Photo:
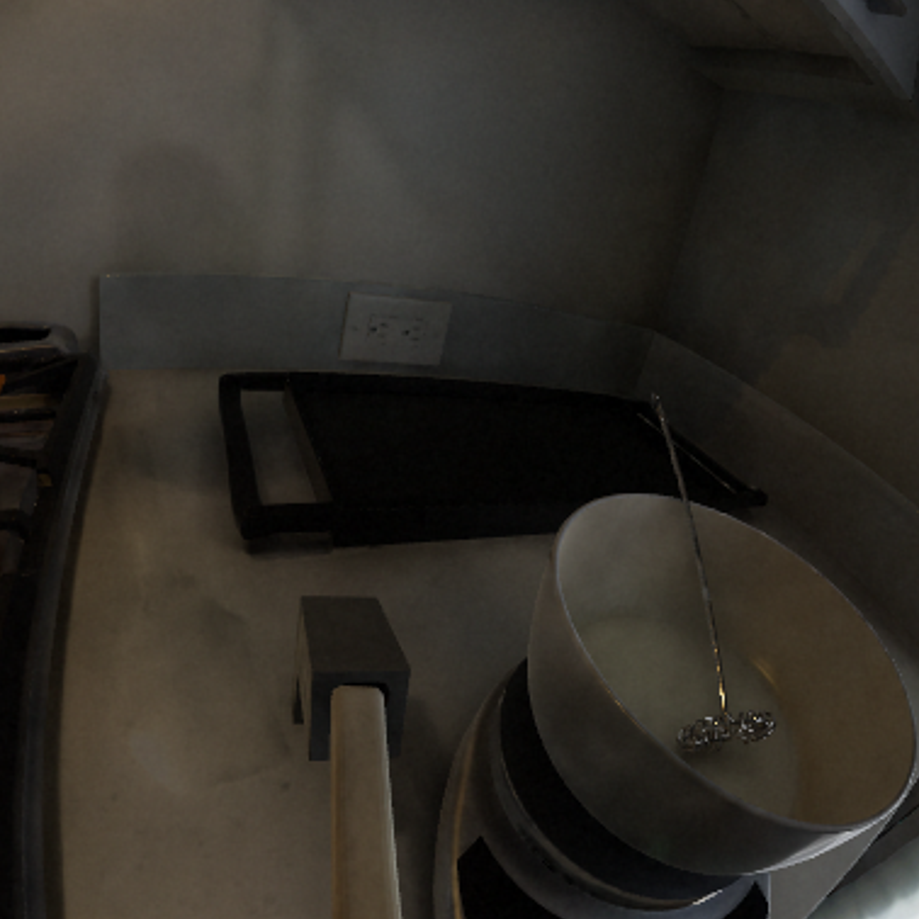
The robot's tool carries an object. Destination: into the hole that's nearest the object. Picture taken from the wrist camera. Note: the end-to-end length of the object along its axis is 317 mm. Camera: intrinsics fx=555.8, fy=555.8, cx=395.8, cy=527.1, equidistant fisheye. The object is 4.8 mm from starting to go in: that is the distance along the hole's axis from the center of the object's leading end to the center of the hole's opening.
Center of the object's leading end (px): (357, 690)
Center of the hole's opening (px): (363, 696)
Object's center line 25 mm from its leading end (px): (359, 763)
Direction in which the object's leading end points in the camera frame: [-0.07, -0.57, 0.82]
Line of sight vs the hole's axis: 34.9°
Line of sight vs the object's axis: 51.4°
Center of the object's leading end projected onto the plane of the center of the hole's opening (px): (354, 681)
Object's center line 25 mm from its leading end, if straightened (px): (372, 742)
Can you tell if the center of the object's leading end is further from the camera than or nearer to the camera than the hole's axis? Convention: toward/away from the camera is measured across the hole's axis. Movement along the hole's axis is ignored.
Nearer
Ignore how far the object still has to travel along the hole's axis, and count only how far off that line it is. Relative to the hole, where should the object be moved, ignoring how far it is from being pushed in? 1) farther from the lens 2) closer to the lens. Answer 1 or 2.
1
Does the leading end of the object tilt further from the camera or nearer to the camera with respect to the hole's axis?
Nearer
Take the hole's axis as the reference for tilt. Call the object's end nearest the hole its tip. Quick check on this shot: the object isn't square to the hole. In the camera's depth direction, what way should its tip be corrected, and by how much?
Away from the camera, 16.3°
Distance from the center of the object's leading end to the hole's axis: 6.1 mm
